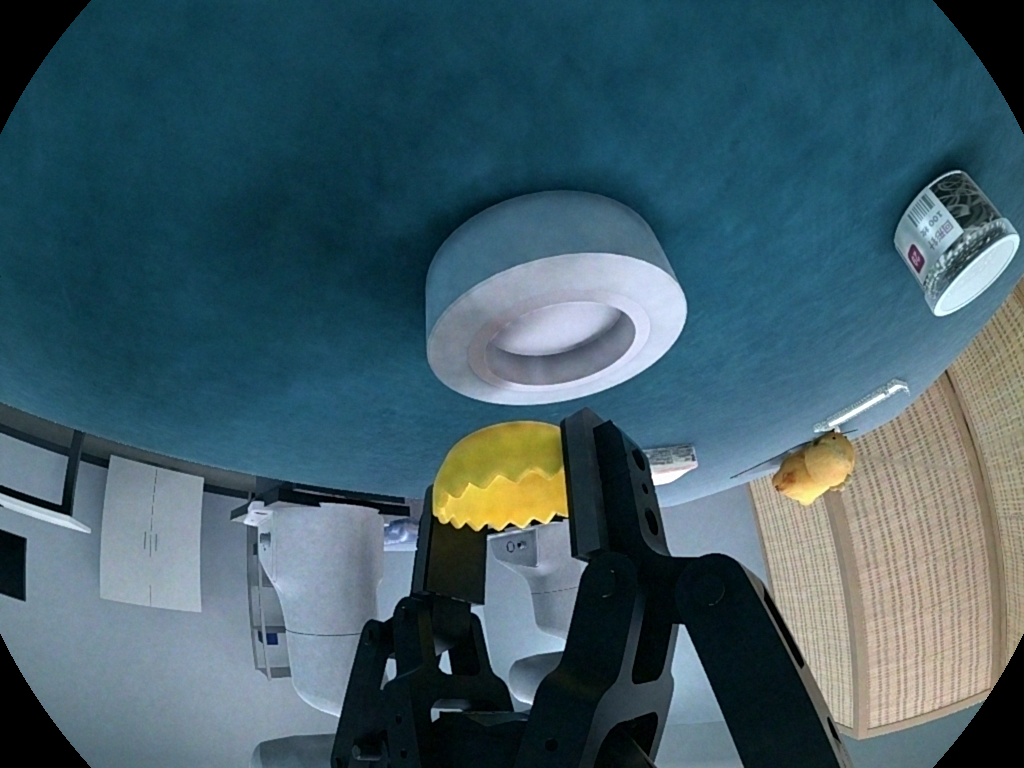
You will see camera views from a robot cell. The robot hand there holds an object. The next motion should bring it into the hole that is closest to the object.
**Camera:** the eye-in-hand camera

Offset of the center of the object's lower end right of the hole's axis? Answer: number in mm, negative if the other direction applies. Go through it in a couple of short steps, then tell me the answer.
Leading end at (510, 443), hole at (561, 350)
Gap along the axis ≈ 23.5 mm
Pushed straight in, it lands at (500, 373)
Its miss has a component of 64.6 px left
Scale that way ≈ 3.22 px/mm
Offset = 64.6 / 3.22 = 20.1 mm
Answer: -20.1

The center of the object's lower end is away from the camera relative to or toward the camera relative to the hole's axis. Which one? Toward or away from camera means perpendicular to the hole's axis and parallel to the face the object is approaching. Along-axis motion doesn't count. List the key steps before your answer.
Leading end at (510, 443), hole at (561, 350)
Gap along the axis ≈ 23.5 mm
Pushed straight in, it lands at (500, 373)
Its miss has a component of 12.6 px away from the camera
Scale that way ≈ 1.56 px/mm
Offset = 12.6 / 1.56 = 8.1 mm
Answer: away

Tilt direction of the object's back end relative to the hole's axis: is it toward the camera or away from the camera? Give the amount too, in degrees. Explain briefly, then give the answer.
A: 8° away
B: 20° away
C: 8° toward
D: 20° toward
Leading end at (510, 443)
20 mm back along its center line: (520, 507)
If it were straight, that would be at (519, 509)
The difference has a component of 1.6 px toward the camera
At about 0.6 px/mm, that's 1.6 / 0.6 = 2.7 mm
Its back end leans asin(2.7 / 20) = 8° that way, so its leading end points away from the camera
Answer: C

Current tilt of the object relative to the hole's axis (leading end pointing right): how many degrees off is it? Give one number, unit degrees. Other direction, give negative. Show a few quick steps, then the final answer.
Leading end at (510, 443)
20 mm back along its center line: (520, 507)
If it were straight, that would be at (519, 509)
The difference has a component of 1.6 px right
At about 3.59 px/mm, that's 1.6 / 3.59 = 0.4 mm
Its back end leans asin(0.4 / 20) = 1° that way, so its leading end points left
Answer: -1

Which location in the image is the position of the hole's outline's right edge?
(635, 337)

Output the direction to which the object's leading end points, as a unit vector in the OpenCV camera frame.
[-0.14, -0.81, 0.56]

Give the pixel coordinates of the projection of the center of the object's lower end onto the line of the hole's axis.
(577, 422)
